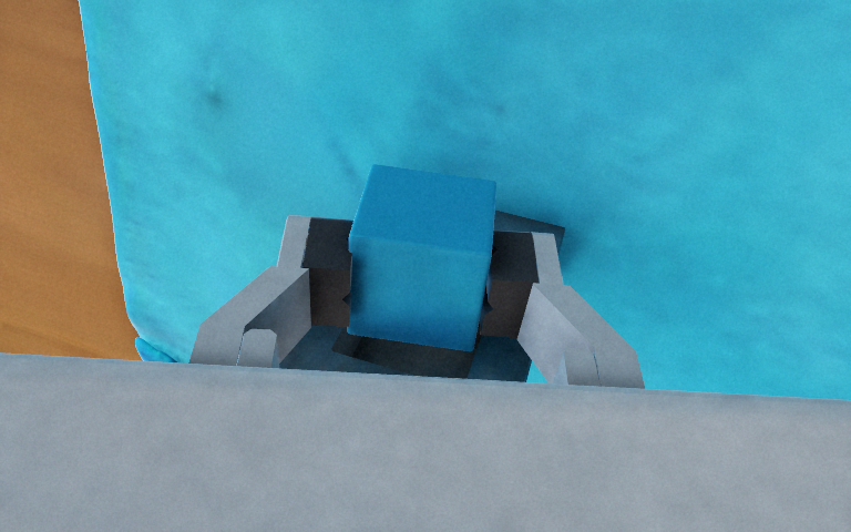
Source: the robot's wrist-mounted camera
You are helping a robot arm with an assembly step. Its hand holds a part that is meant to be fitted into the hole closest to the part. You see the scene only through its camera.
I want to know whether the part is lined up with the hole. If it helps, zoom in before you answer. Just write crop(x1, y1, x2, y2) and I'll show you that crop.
crop(290, 130, 580, 420)
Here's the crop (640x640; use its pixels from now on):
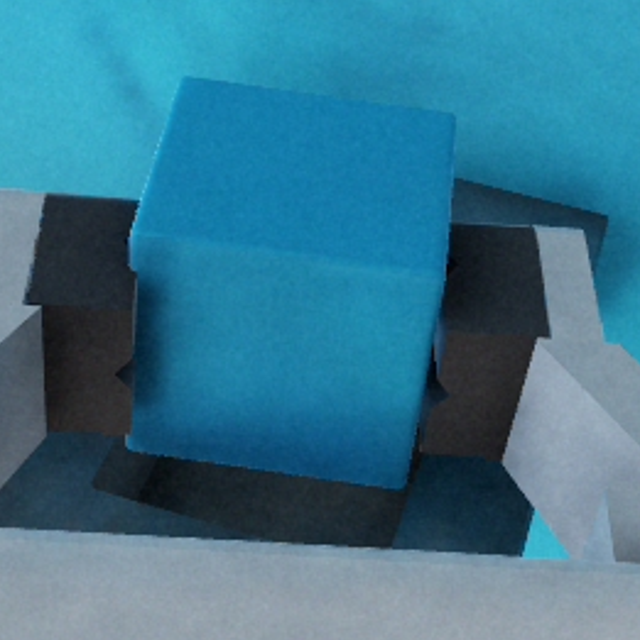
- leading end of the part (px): (280, 382)
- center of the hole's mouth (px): (276, 432)
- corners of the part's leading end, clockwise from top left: (170, 283), (420, 319), (404, 494), (123, 453)
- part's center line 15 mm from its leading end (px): (291, 276)
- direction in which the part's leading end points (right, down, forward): [-0.09, 0.75, 0.66]
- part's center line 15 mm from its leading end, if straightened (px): (293, 275)
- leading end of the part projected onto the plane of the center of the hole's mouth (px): (275, 420)
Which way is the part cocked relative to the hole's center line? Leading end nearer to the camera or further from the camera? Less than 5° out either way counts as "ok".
ok
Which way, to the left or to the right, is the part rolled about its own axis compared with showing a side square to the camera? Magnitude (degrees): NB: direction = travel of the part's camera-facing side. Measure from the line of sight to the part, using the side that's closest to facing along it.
2.8° left
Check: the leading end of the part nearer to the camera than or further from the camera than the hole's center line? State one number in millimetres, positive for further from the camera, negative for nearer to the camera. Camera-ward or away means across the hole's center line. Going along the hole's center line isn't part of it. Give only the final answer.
+1.9
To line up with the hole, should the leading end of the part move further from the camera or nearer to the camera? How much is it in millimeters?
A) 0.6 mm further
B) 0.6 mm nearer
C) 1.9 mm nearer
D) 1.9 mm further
C
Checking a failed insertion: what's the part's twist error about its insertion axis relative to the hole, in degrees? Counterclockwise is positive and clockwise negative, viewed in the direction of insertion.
10.2°
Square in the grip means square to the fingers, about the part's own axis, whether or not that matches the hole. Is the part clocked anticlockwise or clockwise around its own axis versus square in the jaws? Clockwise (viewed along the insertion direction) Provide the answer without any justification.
clockwise
